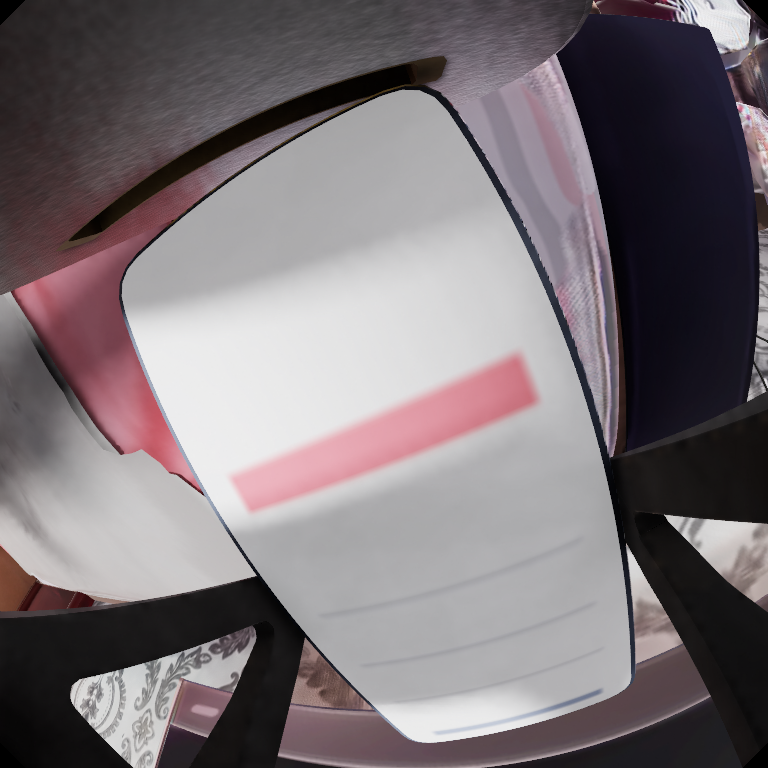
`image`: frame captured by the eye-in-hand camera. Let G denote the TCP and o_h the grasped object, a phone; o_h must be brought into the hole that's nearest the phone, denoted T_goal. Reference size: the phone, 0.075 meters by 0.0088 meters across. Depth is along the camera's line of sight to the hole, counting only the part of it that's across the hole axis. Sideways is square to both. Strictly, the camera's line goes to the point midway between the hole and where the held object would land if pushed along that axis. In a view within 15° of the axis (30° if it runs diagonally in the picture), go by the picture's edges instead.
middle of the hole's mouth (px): [209, 151]
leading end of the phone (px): [247, 174]
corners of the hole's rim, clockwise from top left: [64, 243], [418, 61], [415, 84], [101, 232]
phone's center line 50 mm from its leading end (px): [361, 419]
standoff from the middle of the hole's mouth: 7.5 mm
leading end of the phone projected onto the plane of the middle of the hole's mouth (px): [236, 140]
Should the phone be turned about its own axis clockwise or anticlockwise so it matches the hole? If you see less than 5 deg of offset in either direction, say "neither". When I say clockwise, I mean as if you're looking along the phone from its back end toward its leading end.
neither
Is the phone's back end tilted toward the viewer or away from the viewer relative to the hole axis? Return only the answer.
toward
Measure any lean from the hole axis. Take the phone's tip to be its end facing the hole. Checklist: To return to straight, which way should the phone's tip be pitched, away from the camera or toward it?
The tip should be pitched 22° toward the camera.
